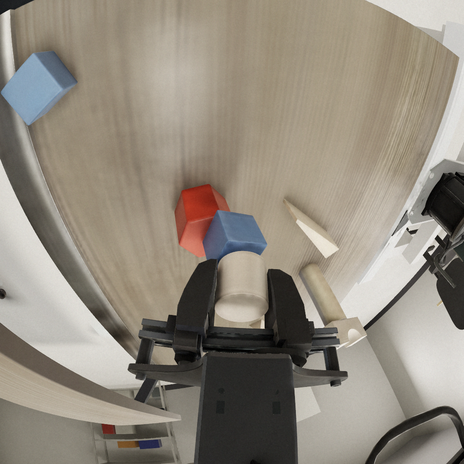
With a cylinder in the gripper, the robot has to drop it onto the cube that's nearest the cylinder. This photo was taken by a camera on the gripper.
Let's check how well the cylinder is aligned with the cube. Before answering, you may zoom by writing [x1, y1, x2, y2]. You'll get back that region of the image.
[190, 230, 290, 330]
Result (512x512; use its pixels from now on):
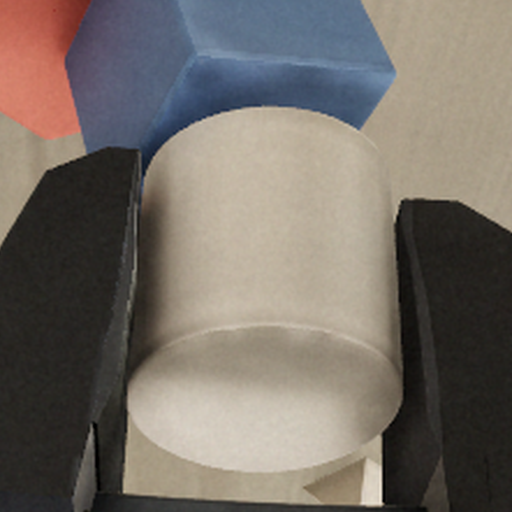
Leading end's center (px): (267, 193)
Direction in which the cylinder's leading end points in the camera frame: [0.03, -0.65, 0.76]
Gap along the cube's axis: 7 mm
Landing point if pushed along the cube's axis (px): (251, 151)
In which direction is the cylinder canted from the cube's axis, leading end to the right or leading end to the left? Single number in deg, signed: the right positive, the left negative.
16
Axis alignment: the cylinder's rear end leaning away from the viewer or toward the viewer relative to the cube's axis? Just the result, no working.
Toward
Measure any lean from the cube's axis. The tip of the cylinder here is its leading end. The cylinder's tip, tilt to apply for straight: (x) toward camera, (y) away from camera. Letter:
x
